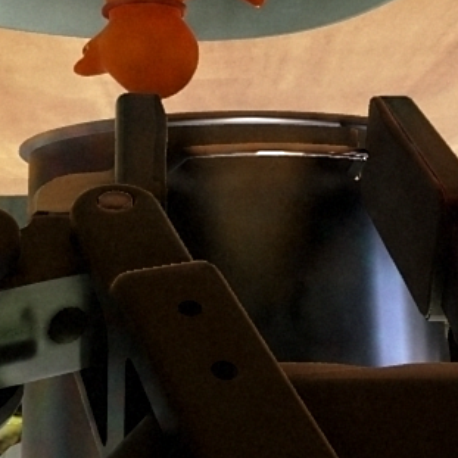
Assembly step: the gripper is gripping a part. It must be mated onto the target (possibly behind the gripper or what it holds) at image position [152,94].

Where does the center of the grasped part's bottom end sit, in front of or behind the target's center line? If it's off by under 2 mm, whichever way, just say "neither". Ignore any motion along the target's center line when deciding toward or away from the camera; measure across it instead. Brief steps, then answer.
Leading end at (225, 149), target at (152, 94)
Gap along the axis ≈ 15.2 mm
Pushed straight on, it lands at (224, 85)
Its miss has a component of 8.5 px toward the viewer
Scale that way ≈ 0.95 px/mm
Offset = 8.5 / 0.95 = 8.9 mm
Final answer: In front
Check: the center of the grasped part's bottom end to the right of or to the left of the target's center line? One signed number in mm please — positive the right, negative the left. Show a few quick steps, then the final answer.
Leading end at (225, 149), target at (152, 94)
Gap along the axis ≈ 15.2 mm
Pushed straight on, it lands at (224, 85)
Its miss has a component of 71.3 px to the right
Scale that way ≈ 4.12 px/mm
Offset = 71.3 / 4.12 = 17.3 mm
Final answer: +17.3
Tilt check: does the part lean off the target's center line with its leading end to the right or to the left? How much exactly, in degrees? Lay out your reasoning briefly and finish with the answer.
Leading end at (225, 149)
20 mm back along its center line: (228, 237)
If it were straight, that would be at (228, 237)
The difference has a component of 0.5 px to the right
At about 4.43 px/mm, that's 0.5 / 4.43 = 0.1 mm
Its back end leans asin(0.1 / 20) = 0° that way
Final answer: 0°
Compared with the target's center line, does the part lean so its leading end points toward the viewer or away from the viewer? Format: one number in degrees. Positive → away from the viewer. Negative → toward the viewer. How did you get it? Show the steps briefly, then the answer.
If it were straight, the part would be seen about 80° from end-on
It's seen about 81° from end-on
Its back end leans 81 - 80 = 1° away from the viewer, so its leading end points toward the viewer
Final answer: -1
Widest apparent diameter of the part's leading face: 421 px
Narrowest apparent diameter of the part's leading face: 68 px
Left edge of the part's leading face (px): (19, 151)
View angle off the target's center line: 77°
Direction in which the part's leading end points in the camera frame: [-0.01, -0.95, 0.30]
